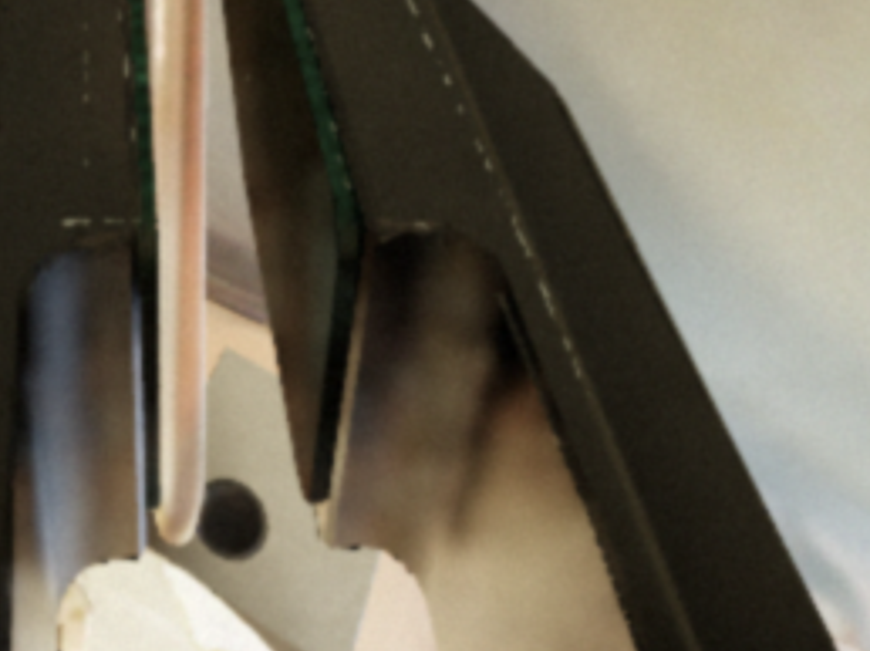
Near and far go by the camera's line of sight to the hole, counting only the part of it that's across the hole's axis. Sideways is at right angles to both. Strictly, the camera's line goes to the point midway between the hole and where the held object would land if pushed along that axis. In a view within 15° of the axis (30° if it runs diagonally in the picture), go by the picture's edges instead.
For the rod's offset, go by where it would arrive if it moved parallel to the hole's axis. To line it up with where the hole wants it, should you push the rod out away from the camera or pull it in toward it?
Push out
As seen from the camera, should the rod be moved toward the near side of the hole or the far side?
far
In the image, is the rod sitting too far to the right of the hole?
No
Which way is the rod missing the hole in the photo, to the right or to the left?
It's missing it to the left.
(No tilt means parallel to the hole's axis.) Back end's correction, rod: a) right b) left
a
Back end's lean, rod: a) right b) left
b
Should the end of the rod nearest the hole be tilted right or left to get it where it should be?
left
